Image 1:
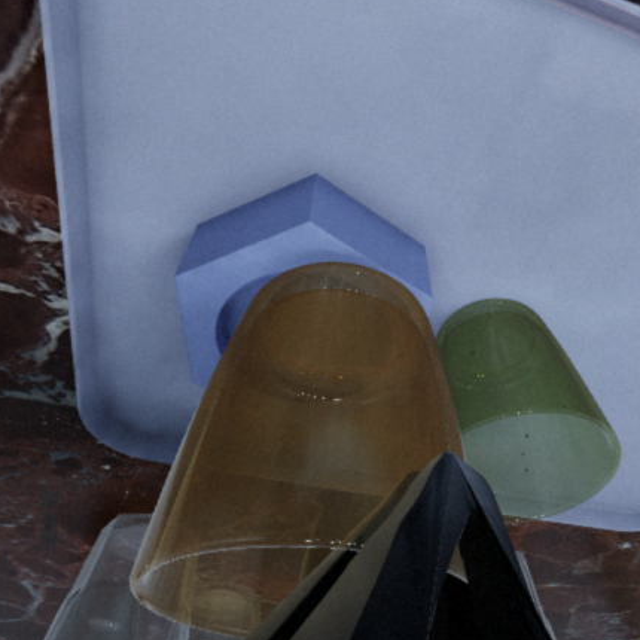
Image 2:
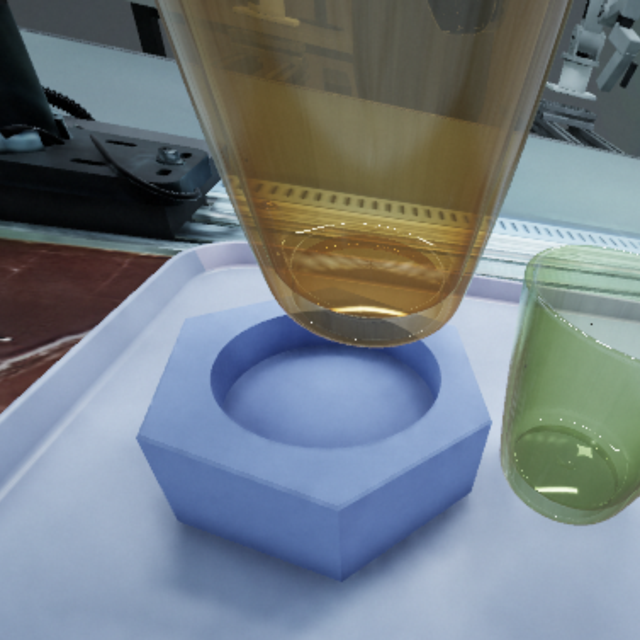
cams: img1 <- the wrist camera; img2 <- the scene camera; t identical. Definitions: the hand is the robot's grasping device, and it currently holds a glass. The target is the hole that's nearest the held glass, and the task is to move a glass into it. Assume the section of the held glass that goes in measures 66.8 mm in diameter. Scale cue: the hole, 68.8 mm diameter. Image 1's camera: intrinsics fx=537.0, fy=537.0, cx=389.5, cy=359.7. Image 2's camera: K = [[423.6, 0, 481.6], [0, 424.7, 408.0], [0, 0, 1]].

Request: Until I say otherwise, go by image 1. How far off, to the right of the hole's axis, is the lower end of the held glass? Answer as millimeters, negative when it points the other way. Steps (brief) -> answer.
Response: Leading end at [339, 325], hole at [305, 344]
Gap along the axis ≈ 15.0 mm
Pushed straight in, it lands at [341, 299]
Its miss has a component of 31.7 px to the right
Scale that way ≈ 2.64 px/mm
Offset = 31.7 / 2.64 = 12.0 mm
So: +12.0

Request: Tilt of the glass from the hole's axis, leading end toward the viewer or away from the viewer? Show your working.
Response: If it were straight, the glass would be seen about 40° from end-on
It's seen about 47° from end-on
Its tail end leans 47 - 40 = 7° away from the viewer, so its leading end points toward the viewer
So: toward

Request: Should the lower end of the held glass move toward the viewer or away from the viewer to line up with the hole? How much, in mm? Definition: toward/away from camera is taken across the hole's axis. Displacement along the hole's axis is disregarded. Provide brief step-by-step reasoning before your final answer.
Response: Image 1: leading end at [339, 325], hole at [305, 344]
Image 2: leading end at [370, 290], hole at [334, 367]
Let g be the gap along the axis, d the offset away from image 1's camera, and s the offset to the right in image 1
s ≈ 12.0 mm
In image 1 it looks -8.0 mm out along the axis: 0.67 g + 0.74 d - 0.03 s = -8.0
In image 2 it looks 26.2 mm out along the axis: 0.78 g - 0.62 d - 0.02 s = 26.2
Solving: g = 14.9 mm, d = -23.9 mm
So: away, 23.9 mm
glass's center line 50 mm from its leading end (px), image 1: [328, 451]
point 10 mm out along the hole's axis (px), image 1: [303, 361]
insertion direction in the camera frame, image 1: [-0.04, -0.68, 0.73]
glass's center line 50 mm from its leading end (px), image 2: [371, 127]
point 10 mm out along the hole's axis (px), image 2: [333, 341]
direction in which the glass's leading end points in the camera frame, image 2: [-0.20, 0.63, 0.75]
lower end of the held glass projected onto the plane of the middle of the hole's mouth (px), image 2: [369, 327]
